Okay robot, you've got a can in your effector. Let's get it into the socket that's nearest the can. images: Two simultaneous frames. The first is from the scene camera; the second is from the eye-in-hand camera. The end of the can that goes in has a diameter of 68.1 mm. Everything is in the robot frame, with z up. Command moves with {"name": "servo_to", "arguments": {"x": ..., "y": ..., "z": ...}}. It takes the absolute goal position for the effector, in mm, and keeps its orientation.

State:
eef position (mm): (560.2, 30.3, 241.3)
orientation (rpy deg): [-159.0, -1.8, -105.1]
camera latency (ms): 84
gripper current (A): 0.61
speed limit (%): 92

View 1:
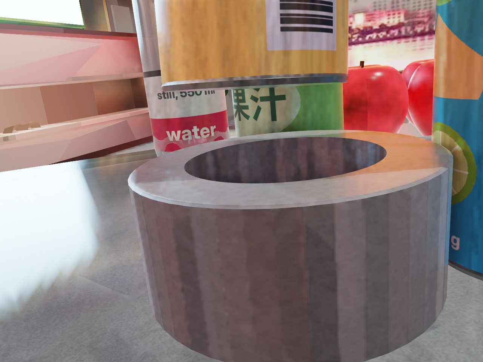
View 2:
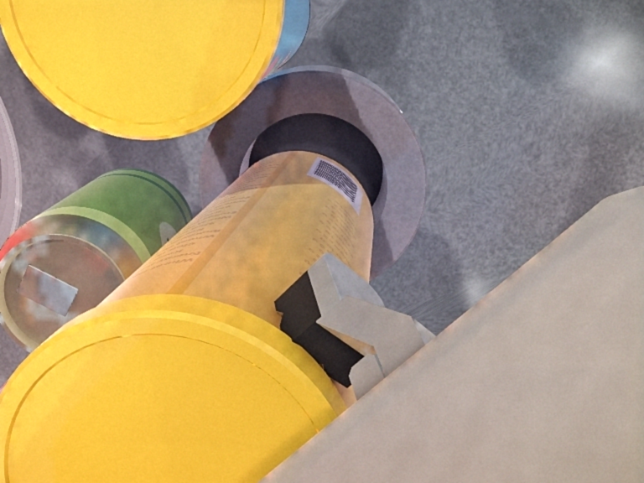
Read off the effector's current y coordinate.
30.3 mm
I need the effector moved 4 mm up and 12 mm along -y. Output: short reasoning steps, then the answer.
Now at (560.2, 30.3, 241.3)
Move by (0.0, -12.0, 4.0)
x: 560.2 + 0.0 = 560.2
y: 30.3 - 12.0 = 18.3
z: 241.3 + 4.0 = 245.3
Final answer: {"name": "servo_to", "arguments": {"x": 560.2, "y": 18.3, "z": 245.3}}
